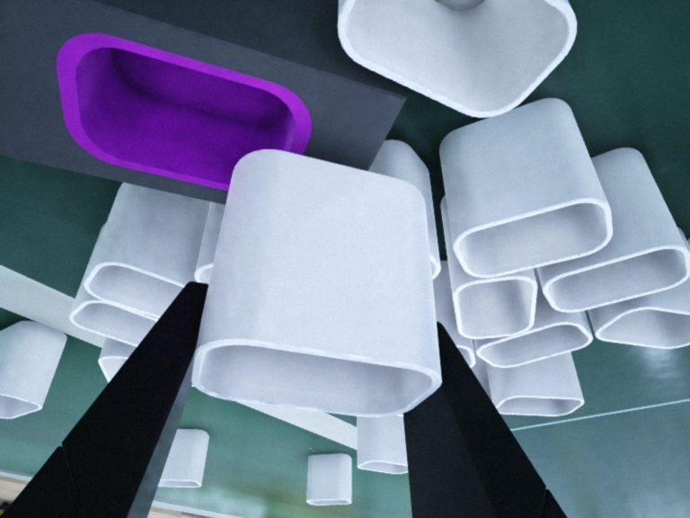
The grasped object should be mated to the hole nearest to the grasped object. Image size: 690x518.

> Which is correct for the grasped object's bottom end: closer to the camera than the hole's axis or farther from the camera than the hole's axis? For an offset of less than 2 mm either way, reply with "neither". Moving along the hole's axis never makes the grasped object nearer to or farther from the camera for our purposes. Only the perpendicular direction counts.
neither
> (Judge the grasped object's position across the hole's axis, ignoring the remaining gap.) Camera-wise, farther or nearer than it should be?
Farther
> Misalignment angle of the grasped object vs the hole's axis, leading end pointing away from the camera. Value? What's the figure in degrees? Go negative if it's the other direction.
0
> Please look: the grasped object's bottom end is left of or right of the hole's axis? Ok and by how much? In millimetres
32.6 mm right
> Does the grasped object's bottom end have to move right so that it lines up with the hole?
no
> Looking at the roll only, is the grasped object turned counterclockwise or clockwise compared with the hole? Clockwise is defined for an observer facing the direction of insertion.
counterclockwise
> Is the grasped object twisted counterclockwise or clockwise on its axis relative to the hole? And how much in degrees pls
2 degrees counterclockwise
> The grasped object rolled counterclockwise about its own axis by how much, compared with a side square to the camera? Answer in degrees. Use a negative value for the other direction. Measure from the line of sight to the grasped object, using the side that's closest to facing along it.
-13
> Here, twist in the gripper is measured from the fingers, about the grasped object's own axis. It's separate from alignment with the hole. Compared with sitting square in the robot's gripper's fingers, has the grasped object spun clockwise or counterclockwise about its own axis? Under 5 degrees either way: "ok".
ok
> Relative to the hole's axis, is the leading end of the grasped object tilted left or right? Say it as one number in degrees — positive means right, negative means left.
1
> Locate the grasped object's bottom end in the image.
[325, 205]
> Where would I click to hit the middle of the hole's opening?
[188, 127]
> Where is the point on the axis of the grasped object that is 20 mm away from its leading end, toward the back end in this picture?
[321, 280]
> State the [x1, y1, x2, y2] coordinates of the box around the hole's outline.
[75, 47, 295, 188]
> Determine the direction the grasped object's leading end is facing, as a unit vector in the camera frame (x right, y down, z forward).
[0.02, -0.82, 0.58]
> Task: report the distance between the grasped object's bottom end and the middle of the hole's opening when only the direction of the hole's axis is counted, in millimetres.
14.8
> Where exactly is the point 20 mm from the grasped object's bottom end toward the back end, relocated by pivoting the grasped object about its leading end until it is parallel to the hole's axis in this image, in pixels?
[322, 280]
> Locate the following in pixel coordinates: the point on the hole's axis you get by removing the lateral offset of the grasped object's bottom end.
[175, 174]
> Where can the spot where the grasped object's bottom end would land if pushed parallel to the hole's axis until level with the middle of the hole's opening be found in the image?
[327, 159]
